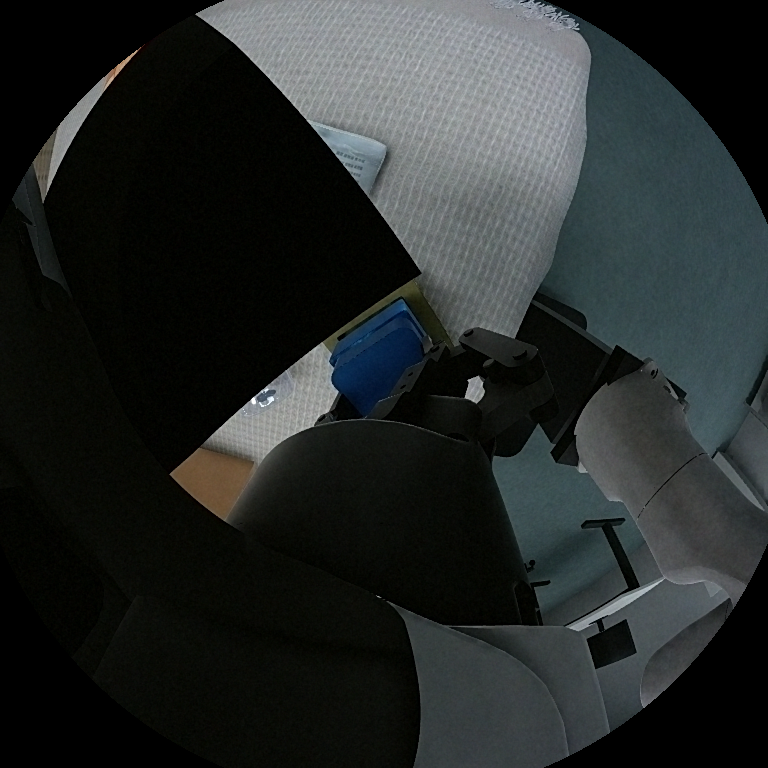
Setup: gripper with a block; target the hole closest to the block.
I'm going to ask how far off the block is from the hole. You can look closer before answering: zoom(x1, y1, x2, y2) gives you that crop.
zoom(260, 250, 480, 470)
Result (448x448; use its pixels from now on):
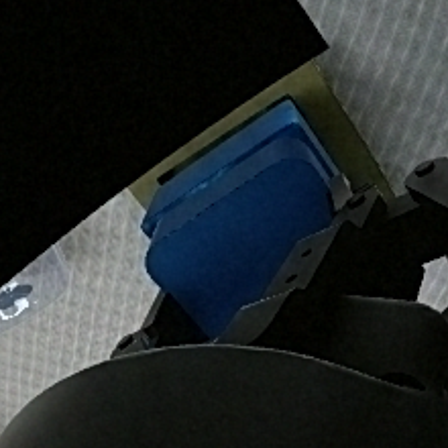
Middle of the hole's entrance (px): (264, 199)
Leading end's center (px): (266, 209)
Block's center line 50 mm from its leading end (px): (270, 267)
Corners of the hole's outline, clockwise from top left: (155, 179), (288, 92), (371, 221), (244, 292)
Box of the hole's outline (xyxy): [155, 92, 371, 292]
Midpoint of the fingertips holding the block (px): (266, 256)
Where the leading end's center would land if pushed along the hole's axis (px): (267, 198)
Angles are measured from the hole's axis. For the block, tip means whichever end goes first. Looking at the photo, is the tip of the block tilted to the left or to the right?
To the left.
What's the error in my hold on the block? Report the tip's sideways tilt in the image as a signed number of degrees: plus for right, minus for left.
-1.7°
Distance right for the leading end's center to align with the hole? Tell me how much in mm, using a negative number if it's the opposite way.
-0.9
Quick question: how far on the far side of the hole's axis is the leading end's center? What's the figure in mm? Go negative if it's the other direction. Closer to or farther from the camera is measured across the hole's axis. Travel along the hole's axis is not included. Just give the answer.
-0.4
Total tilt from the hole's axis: 2.2°
